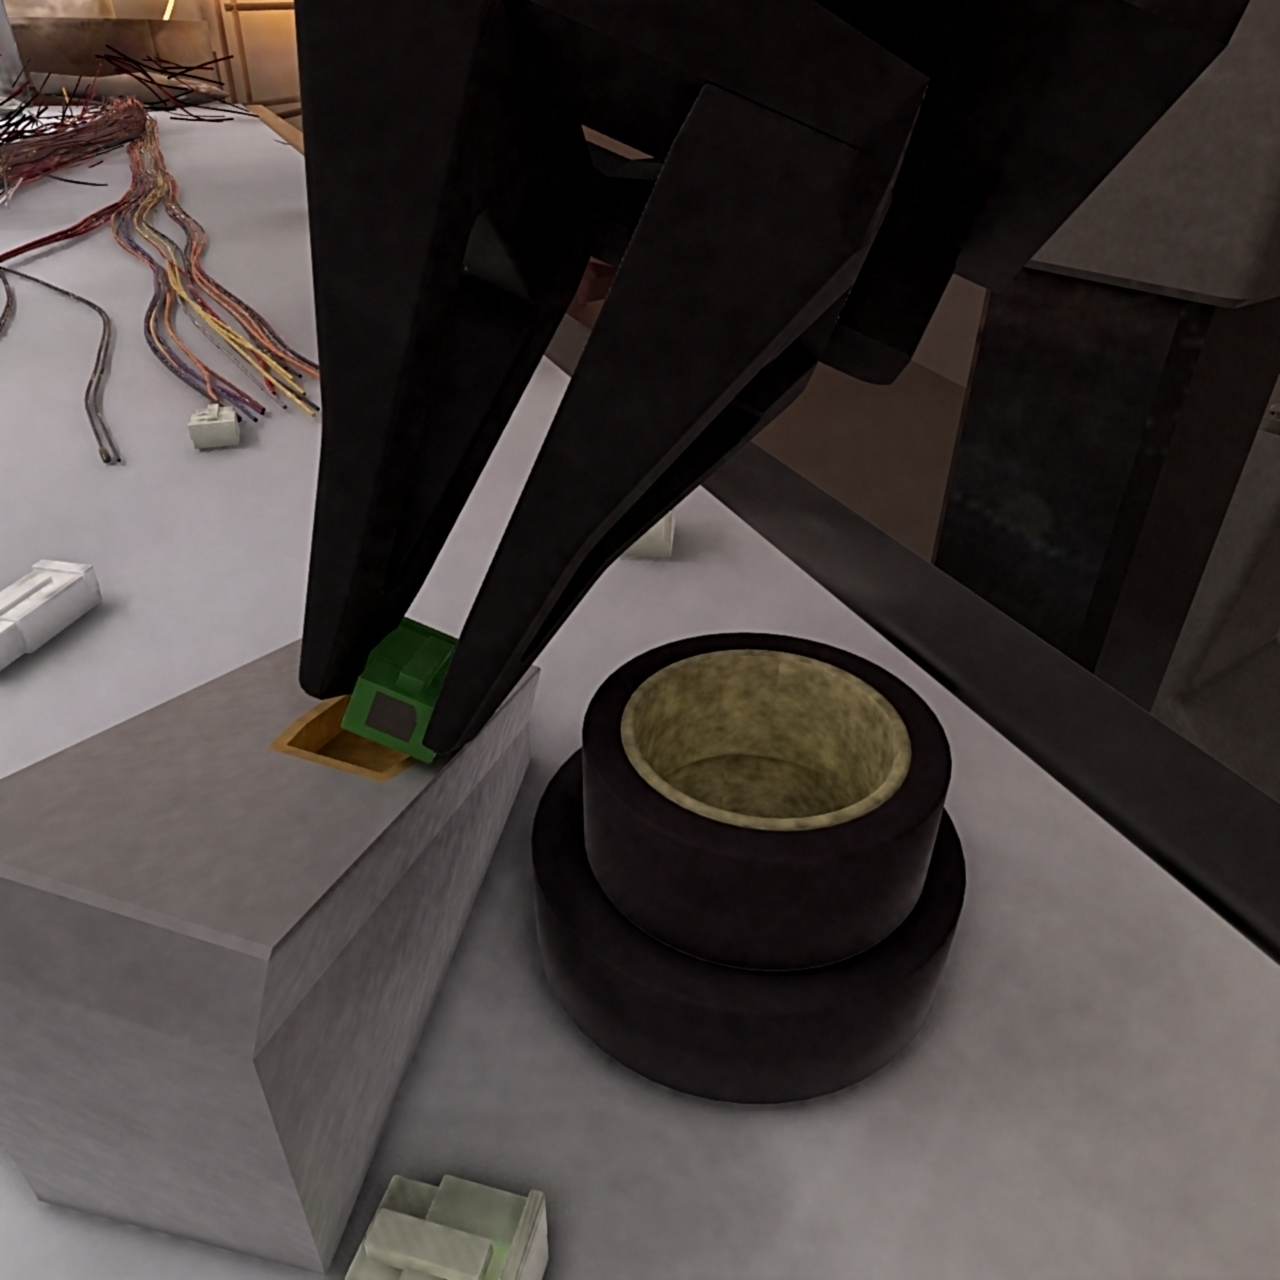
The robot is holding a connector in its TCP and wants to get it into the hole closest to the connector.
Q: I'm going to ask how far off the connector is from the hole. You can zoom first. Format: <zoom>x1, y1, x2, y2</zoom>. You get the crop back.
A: <zoom>260, 500, 660, 900</zoom>
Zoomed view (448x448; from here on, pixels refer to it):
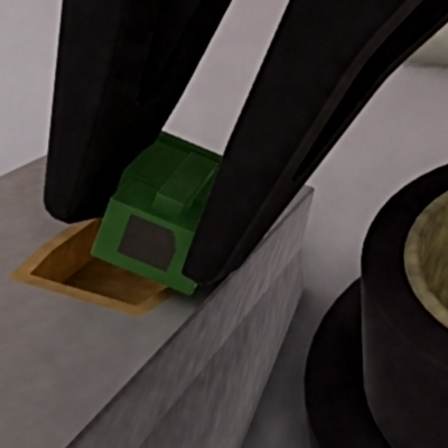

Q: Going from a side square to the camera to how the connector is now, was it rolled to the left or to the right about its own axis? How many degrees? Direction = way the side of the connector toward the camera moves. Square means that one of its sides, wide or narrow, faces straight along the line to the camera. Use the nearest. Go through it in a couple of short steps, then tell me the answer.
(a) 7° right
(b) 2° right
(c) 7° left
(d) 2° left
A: Across its leading end, its midline runs from [110, 221] to [218, 266]
Square to the camera, that would run from [108, 224] to [219, 263]
So it's rolled about 7° to the left
So: c

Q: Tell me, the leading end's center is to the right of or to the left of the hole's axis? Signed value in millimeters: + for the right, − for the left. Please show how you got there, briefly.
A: Leading end at [164, 243], hole at [123, 258]
Gap along the axis ≈ 2.3 mm
Pushed straight in, it lands at [161, 261]
Its miss has a component of 37.8 px to the right
Scale that way ≈ 8.52 px/mm
Offset = 37.8 / 8.52 = 4.4 mm
So: +4.4

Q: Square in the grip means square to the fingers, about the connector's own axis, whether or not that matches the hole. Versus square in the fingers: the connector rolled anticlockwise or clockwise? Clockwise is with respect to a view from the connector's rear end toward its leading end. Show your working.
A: Across its leading end, its midline runs from [110, 221] to [218, 266]
Square in the fingers, that would run from [113, 219] to [216, 269]
So it's rolled about 8° anticlockwise
So: Anticlockwise

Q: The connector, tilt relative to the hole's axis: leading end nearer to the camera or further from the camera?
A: Further

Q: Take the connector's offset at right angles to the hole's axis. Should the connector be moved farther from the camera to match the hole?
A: No

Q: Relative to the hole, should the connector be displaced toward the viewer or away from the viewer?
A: Toward the viewer

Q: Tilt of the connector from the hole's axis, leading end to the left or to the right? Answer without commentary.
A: Left

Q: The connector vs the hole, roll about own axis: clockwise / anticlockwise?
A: Anticlockwise

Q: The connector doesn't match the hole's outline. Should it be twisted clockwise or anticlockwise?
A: clockwise

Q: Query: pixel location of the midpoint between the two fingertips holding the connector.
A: [143, 246]

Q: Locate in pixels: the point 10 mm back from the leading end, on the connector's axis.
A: [192, 172]

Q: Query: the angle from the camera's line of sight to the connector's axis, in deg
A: 63

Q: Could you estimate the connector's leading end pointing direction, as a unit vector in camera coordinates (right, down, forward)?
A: [-0.40, 0.87, 0.30]

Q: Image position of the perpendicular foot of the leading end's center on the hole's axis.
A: [126, 240]
